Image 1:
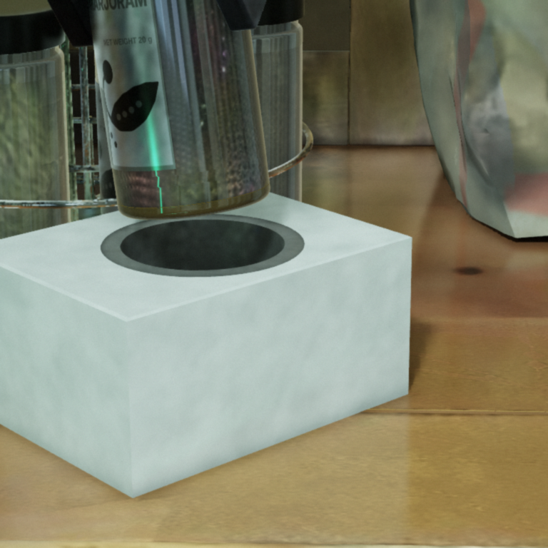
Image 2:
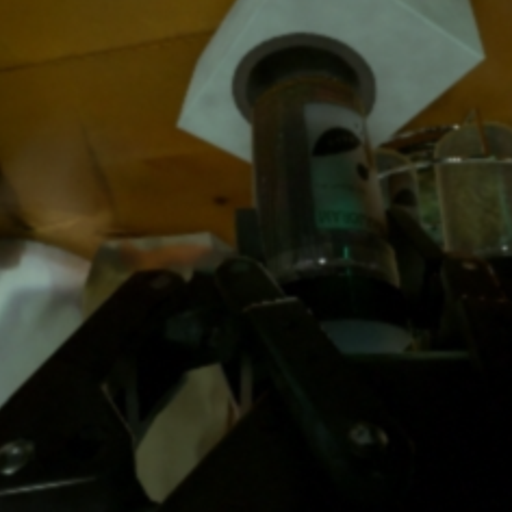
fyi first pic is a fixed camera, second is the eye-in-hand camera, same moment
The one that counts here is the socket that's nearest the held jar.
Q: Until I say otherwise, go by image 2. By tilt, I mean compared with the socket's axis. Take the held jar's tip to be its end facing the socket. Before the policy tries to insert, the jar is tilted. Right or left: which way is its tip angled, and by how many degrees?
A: Left, 9 degrees
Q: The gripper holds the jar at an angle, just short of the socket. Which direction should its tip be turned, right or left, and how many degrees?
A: Right, 9 degrees
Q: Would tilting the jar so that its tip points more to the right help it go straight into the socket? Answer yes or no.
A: yes
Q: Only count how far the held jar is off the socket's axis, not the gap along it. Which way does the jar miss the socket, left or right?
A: right
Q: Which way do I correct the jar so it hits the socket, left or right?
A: left
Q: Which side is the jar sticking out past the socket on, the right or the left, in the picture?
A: right
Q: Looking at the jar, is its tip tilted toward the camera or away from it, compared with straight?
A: toward
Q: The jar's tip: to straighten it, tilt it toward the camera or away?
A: Away, by 4°.
